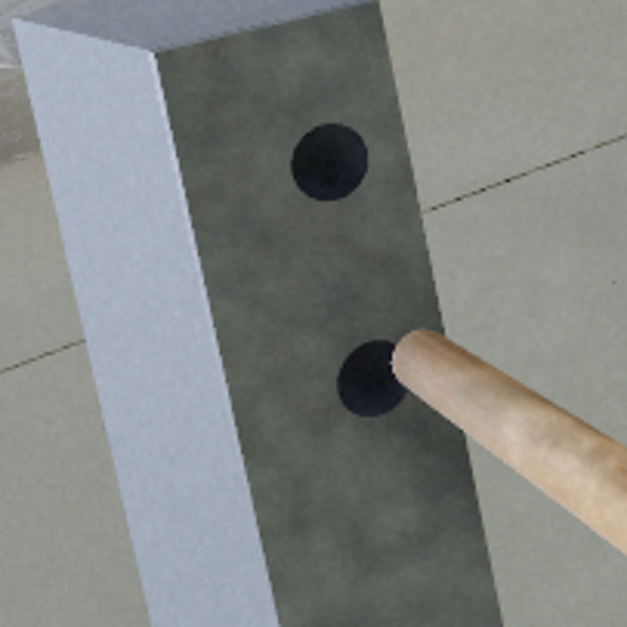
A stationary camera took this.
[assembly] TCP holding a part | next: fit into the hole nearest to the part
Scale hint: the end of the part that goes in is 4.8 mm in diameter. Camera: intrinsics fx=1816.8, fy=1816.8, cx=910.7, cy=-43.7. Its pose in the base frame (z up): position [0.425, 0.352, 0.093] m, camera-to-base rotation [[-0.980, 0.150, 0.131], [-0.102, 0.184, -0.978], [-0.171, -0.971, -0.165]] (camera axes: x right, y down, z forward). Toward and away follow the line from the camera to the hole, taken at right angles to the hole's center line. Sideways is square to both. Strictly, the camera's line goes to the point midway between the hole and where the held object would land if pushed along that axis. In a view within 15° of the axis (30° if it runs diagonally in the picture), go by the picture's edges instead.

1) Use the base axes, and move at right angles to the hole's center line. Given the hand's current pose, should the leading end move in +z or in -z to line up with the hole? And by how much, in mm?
2.3 mm -z

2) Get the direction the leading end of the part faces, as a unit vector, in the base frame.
[0.72, -0.69, 0.13]

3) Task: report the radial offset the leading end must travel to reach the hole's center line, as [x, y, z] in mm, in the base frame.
[1.2, 1.1, -2.3]

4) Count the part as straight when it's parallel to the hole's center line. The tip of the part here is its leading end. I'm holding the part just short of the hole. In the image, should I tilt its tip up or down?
Down

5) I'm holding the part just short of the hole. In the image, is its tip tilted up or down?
Up

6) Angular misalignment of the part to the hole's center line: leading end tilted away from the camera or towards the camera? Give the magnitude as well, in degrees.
7° towards

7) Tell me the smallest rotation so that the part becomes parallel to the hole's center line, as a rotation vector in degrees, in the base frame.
[5, 5, -2]

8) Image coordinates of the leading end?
[417, 356]

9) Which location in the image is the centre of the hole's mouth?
[374, 378]

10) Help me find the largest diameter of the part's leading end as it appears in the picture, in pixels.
63

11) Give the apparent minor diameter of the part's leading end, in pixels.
50

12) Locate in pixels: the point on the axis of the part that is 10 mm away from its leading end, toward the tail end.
[484, 401]

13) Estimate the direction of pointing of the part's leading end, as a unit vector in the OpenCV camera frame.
[-0.65, -0.14, 0.74]

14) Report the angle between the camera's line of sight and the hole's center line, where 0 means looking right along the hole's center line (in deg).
25

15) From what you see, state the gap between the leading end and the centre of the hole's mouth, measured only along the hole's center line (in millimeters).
5.3

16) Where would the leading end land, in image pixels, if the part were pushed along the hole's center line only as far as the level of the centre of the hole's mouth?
[388, 341]
